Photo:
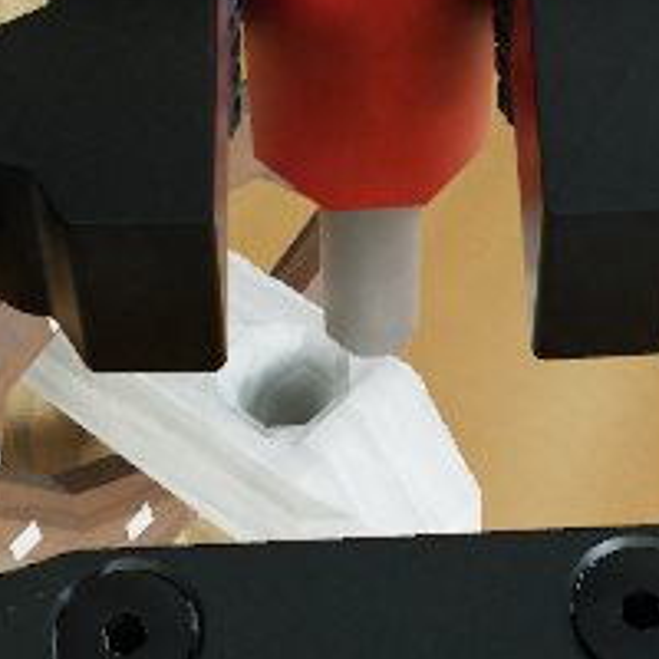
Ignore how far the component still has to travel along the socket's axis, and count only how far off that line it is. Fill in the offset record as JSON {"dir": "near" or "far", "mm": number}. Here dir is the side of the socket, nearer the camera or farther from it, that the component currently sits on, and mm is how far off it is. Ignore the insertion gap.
{"dir": "near", "mm": 8.0}
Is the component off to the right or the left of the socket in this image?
The right
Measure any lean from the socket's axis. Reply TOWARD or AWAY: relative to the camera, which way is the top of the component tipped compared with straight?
TOWARD
